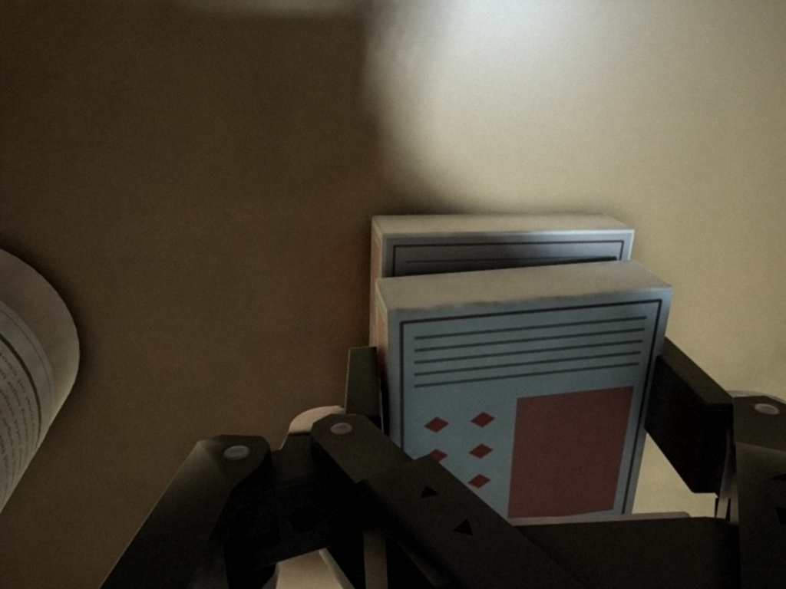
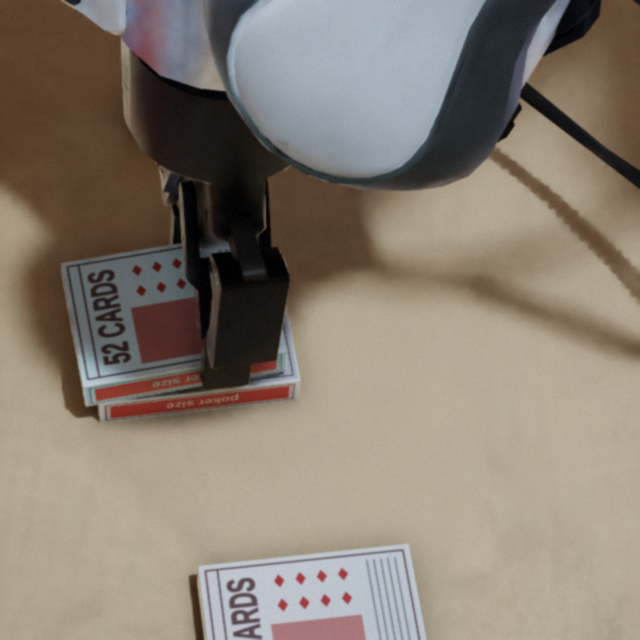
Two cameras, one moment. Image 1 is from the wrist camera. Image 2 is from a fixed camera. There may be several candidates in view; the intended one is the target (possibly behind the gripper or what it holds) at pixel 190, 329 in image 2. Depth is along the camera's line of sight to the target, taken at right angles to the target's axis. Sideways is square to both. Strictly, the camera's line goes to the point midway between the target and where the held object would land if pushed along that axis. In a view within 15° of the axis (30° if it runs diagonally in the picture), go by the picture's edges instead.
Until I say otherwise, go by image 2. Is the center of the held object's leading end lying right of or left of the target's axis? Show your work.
Leading end at (173, 327), target at (190, 329)
Gap along the axis ≈ 3.0 mm
Pushed straight on, it lands at (173, 331)
Its miss has a component of 16.5 px left
Scale that way ≈ 2.23 px/mm
Offset = 16.5 / 2.23 = 7.4 mm
Final answer: Left

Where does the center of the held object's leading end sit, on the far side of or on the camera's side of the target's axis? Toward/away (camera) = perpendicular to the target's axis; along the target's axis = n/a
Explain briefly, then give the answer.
Image 2: leading end at (173, 327), target at (190, 329)
Image 1: leading end at (497, 422), target at (497, 392)
Let g be the gap along the axis, d the offset away from image 2's camera, and s the offset to the right in image 2
s ≈ -7.4 mm
In image 2 it looks 0.8 mm out along the axis: 0.53 g + 0.85 d + 0.01 s = 0.8
In image 1 it looks 6.8 mm out along the axis: 0.58 g - 0.54 d - 0.61 s = 6.8
Solving: g = 3.1 mm, d = -0.9 mm
Final answer: Camera's side

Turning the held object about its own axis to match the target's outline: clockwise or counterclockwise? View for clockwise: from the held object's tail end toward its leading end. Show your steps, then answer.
Across its leading end, its midline runs from (74, 344) to (272, 310)
Matched to the target, that would run from (73, 340) to (273, 314)
So it's rolled about 3° counterclockwise
Final answer: Clockwise

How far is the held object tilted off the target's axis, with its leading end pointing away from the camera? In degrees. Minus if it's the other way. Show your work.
Leading end at (173, 327)
10 mm back along its center line: (173, 315)
If it were straight, that would be at (174, 315)
The difference has a component of 0.1 px towards the camera
At about 1.91 px/mm, that's 0.1 / 1.91 = 0.1 mm
Its tail end leans asin(0.1 / 10) = 1° that way, so its leading end points away from the camera
Final answer: 1

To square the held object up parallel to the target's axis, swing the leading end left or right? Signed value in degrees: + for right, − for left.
-2

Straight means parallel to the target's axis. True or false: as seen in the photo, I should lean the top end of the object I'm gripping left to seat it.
False
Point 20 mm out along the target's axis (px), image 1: (524, 434)
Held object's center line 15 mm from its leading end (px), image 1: (517, 457)
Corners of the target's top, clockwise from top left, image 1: (381, 232), (638, 227), (587, 516), (373, 538)
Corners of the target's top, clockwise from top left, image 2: (81, 279), (278, 258), (301, 380), (97, 404)
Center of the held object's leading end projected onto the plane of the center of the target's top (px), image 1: (494, 416)
